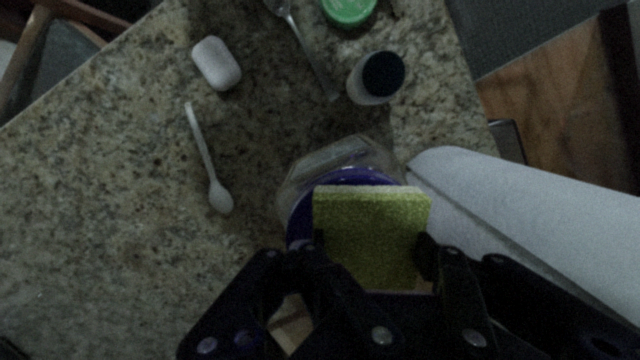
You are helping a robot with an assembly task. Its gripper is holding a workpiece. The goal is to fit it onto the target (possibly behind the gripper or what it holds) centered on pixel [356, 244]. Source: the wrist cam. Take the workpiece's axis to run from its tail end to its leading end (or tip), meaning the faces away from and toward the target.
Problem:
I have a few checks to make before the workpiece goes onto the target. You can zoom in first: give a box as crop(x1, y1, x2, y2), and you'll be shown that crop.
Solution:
crop(270, 100, 510, 340)
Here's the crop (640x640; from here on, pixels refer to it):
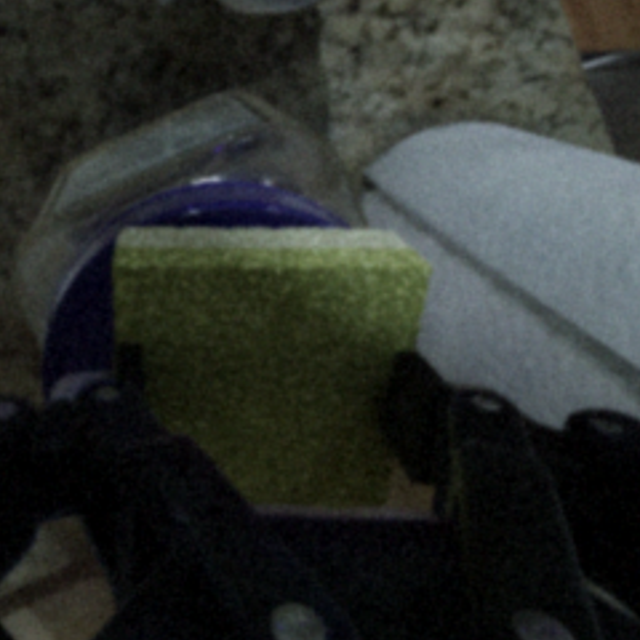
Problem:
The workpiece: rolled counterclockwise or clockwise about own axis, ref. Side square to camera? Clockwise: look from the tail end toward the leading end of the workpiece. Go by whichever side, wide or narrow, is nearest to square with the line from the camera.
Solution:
clockwise
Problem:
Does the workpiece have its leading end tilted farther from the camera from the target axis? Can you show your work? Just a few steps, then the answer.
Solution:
Leading end at (240, 411)
20 mm back along its center line: (251, 465)
If it were straight, that would be at (252, 459)
The difference has a component of 6.4 px farther from the camera
At about 3.33 px/mm, that's 6.4 / 3.33 = 1.9 mm
Its tail end leans asin(1.9 / 20) = 5° that way, so its leading end points closer to the camera
Answer: no
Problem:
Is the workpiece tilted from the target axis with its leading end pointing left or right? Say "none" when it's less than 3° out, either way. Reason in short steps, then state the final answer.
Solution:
Leading end at (240, 411)
20 mm back along its center line: (251, 465)
If it were straight, that would be at (252, 459)
The difference has a component of 2.5 px left
At about 3.99 px/mm, that's 2.5 / 3.99 = 0.6 mm
Its tail end leans asin(0.6 / 20) = 2° that way, so its leading end points right
Answer: none
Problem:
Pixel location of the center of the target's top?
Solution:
(229, 384)
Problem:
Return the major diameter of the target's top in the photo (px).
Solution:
376 px
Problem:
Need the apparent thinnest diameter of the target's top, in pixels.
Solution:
327 px
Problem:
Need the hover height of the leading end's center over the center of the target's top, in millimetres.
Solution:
12.8 mm
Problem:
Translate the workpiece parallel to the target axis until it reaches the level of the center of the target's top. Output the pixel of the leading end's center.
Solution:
(233, 386)
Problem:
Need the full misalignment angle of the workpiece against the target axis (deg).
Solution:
6°
